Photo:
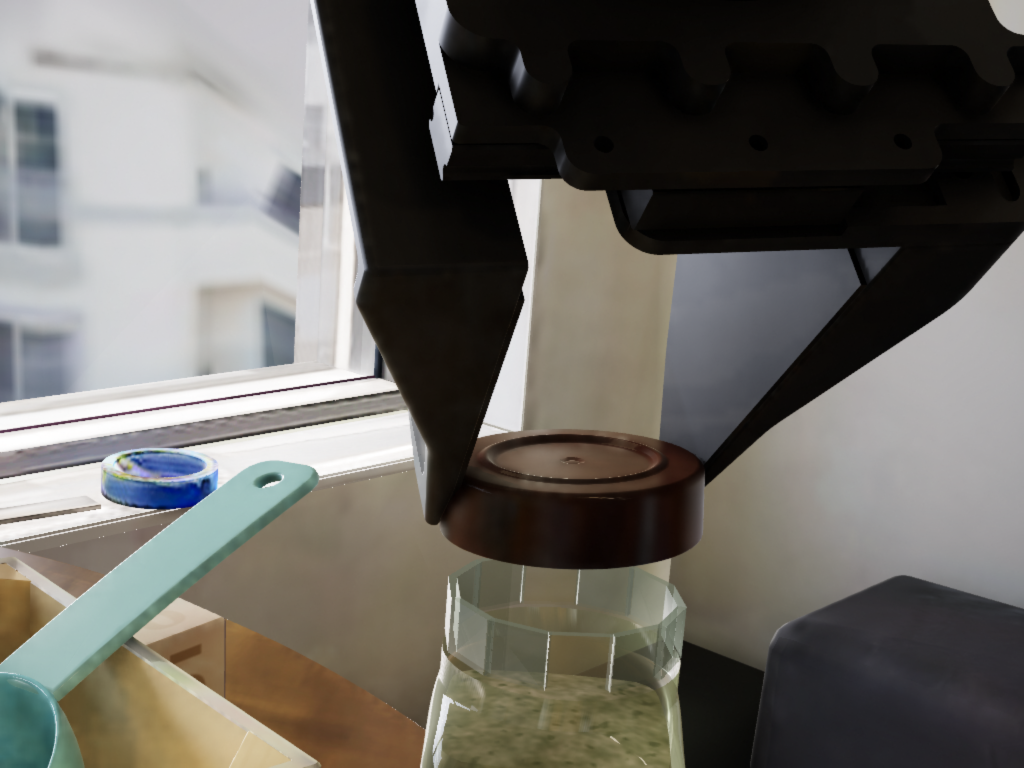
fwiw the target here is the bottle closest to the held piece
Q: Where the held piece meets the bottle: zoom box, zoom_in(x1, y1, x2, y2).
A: zoom_in(370, 268, 870, 768)
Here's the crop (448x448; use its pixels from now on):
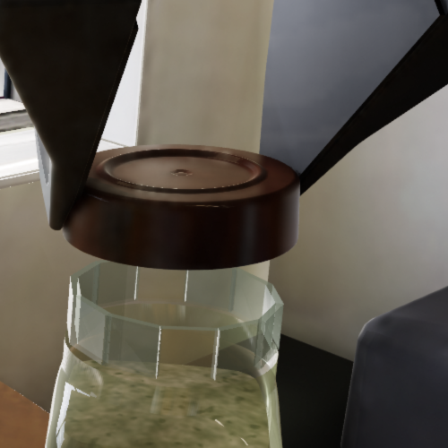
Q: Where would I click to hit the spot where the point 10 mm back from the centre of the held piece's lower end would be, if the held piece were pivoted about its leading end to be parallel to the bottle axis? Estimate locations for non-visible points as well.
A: (184, 181)
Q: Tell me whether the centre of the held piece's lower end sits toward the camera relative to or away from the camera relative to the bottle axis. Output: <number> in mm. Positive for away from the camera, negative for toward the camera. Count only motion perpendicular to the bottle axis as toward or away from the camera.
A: 14
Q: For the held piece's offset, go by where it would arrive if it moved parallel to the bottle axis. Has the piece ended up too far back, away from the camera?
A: Yes
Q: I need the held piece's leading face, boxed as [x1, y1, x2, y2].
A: [62, 199, 298, 270]
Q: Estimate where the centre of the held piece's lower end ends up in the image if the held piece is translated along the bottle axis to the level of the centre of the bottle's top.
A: (176, 265)
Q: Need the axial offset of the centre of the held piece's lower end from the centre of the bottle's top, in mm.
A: 7 mm
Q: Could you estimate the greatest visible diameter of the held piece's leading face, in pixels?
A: 235 px
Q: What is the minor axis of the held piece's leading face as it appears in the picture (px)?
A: 71 px
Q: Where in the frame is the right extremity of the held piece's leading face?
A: (298, 235)
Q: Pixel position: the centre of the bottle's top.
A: (175, 289)
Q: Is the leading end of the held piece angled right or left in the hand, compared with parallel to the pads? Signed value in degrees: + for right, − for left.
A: 0
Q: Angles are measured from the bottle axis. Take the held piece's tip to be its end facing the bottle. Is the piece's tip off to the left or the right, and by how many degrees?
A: The right, 4°
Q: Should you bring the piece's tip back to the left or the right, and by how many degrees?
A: The left, 4°
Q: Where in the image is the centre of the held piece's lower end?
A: (179, 232)
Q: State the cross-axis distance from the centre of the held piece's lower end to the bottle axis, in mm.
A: 14 mm
